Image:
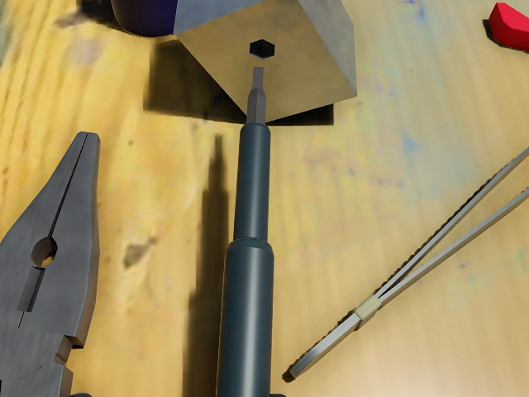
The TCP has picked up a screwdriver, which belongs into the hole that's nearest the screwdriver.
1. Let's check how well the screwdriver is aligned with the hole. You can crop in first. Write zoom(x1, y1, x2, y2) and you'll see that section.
zoom(200, 10, 400, 210)
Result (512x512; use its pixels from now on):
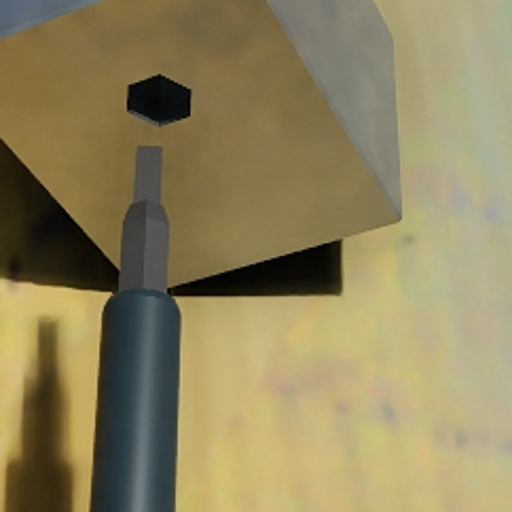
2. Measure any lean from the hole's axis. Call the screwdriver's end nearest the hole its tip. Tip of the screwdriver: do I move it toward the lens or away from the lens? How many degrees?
Away from the lens, 4°
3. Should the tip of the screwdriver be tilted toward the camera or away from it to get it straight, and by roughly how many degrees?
Away from the camera, 4°
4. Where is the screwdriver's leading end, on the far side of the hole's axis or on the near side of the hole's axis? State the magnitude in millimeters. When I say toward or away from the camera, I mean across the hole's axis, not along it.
0 mm
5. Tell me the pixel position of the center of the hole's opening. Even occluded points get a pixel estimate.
(159, 101)
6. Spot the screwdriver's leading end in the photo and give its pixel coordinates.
(149, 147)
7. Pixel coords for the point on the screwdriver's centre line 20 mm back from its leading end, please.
(140, 330)
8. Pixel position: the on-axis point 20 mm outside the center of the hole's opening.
(151, 268)
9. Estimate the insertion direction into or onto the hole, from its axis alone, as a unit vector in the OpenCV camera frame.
[0.03, -0.88, 0.48]
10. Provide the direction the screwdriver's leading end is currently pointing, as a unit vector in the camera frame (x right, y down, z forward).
[0.03, -0.91, 0.41]
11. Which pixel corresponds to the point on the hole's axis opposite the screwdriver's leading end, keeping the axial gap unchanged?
(156, 149)
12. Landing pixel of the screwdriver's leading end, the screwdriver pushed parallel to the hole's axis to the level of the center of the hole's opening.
(151, 99)
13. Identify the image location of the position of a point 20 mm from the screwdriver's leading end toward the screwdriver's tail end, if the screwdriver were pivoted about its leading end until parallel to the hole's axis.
(141, 321)
